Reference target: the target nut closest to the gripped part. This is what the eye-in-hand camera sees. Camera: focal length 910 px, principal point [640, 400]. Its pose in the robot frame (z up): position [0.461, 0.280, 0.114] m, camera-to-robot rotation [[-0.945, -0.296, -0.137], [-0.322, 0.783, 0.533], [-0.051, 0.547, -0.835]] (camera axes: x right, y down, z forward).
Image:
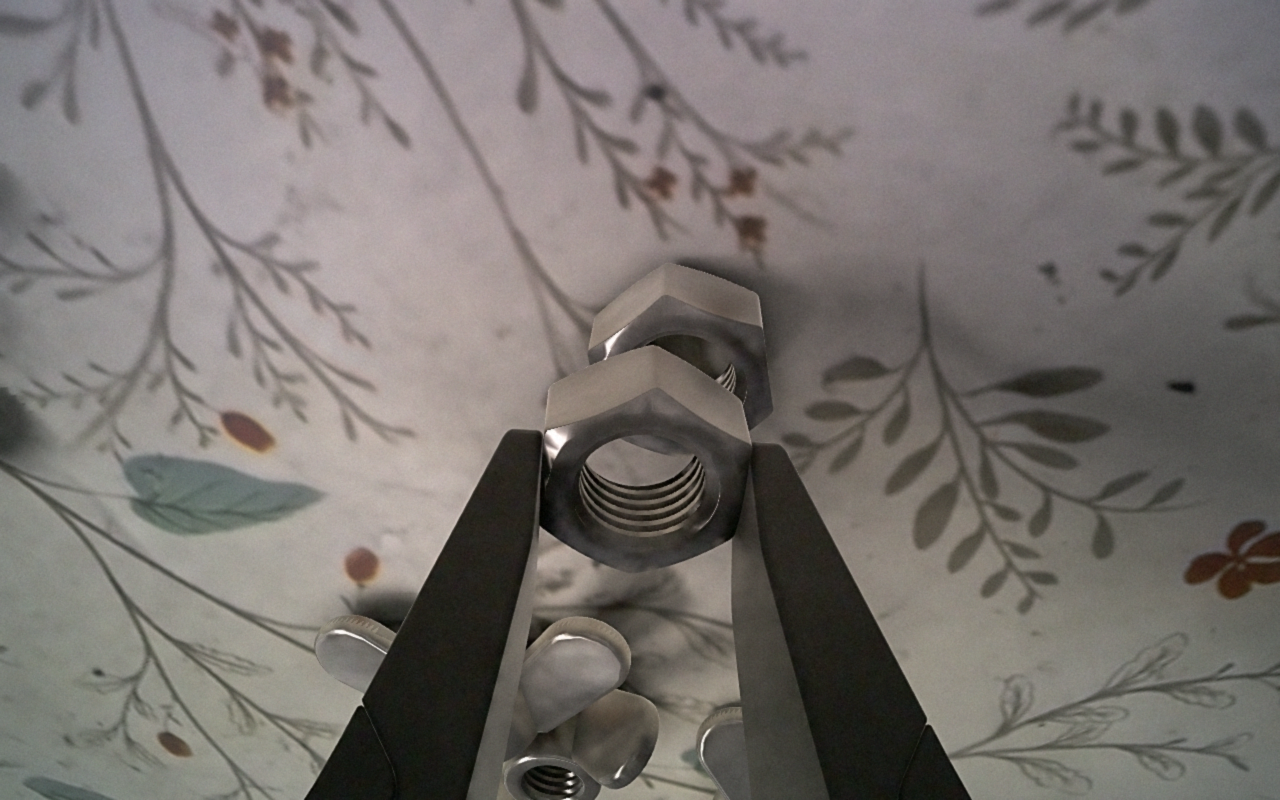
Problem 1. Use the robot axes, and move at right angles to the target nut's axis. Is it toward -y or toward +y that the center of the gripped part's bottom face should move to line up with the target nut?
-y
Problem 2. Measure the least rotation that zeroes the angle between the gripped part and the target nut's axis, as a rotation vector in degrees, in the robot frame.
[-3, 4, 0]
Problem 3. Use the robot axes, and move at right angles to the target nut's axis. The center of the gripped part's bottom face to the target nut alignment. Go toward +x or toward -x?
-x
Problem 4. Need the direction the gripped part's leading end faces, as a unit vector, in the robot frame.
[0.07, 0.05, -1.00]
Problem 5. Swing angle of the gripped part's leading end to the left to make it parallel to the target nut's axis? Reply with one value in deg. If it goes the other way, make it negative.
-5
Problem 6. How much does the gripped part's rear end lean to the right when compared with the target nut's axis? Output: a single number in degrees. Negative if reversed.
+5
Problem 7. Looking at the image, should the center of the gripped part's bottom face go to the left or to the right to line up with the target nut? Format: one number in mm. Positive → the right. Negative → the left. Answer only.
+4.9
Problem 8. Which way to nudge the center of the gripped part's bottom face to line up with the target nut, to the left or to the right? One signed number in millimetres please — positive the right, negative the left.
+4.9
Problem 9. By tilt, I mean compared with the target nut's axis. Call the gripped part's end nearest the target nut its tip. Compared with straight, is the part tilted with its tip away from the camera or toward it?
It's tilted with its tip away from the camera.
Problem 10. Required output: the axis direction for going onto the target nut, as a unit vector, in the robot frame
[0.00, 0.00, -1.00]
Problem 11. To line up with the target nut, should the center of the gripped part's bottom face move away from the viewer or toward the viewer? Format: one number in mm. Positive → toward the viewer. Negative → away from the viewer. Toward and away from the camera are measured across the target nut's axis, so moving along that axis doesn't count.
+0.5
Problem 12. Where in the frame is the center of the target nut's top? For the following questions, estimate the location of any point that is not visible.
[681, 387]
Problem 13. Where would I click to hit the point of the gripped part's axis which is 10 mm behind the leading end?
[642, 482]
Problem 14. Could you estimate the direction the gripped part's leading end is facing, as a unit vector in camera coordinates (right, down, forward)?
[-0.03, -0.53, 0.85]
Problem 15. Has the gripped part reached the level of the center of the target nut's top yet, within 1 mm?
No
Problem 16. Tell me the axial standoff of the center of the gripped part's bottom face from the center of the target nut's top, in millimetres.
10.1 mm
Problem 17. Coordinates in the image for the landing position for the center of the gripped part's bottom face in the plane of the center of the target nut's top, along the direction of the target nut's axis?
[643, 389]
